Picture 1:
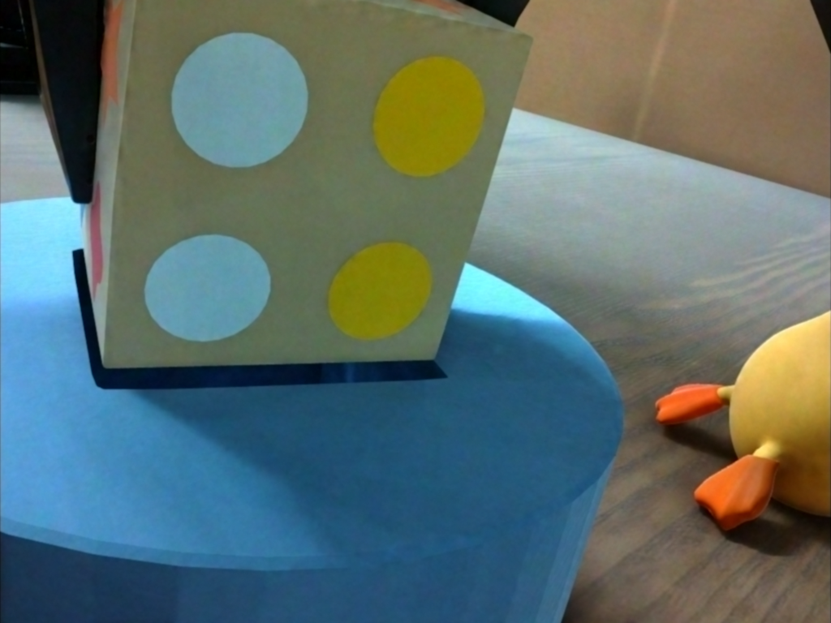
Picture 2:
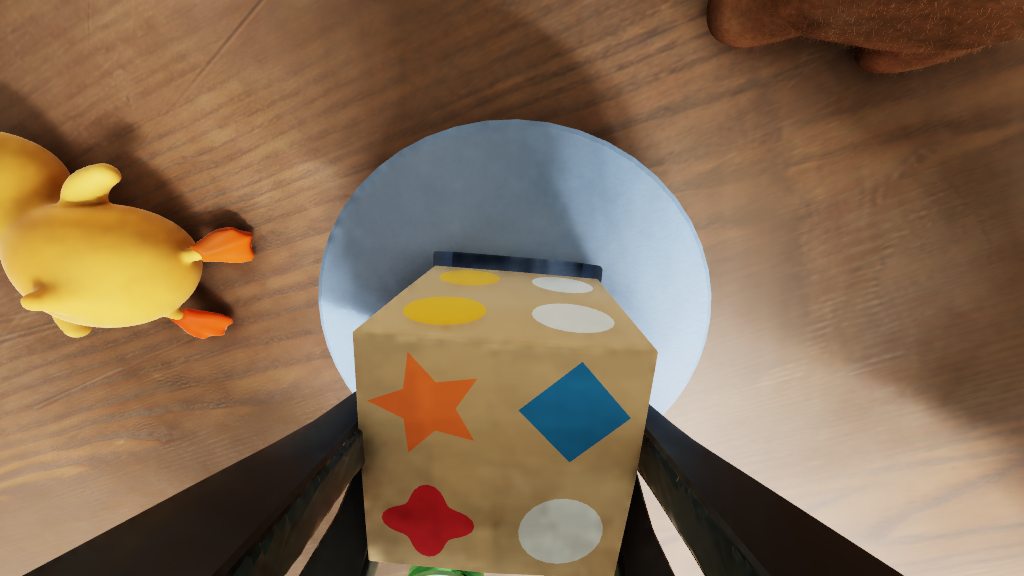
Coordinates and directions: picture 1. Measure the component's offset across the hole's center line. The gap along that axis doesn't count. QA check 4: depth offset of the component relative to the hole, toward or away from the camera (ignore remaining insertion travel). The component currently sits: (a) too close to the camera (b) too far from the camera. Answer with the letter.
b
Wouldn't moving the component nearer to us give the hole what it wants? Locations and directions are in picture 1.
Yes
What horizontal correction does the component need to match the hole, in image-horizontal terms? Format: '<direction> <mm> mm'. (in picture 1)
right 1 mm
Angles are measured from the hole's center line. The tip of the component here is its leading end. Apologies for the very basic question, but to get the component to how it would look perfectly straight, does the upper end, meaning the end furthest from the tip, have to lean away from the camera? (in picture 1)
Yes
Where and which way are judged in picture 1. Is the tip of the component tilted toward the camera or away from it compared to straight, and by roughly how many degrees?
Away from the camera, 6°
